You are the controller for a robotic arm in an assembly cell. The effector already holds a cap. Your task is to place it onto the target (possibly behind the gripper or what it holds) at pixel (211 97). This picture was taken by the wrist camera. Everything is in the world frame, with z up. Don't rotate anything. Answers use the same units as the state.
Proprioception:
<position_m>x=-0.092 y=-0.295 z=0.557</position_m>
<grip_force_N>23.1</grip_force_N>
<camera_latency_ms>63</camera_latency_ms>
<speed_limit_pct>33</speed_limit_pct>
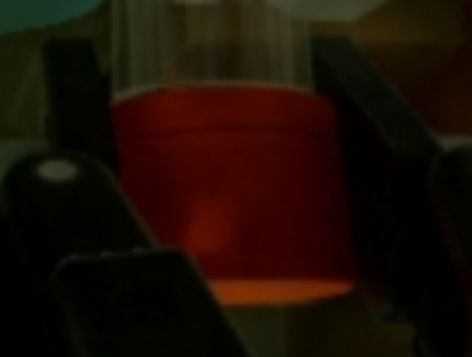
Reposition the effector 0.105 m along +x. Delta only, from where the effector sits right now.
x=0.105 y=0.000 z=0.000
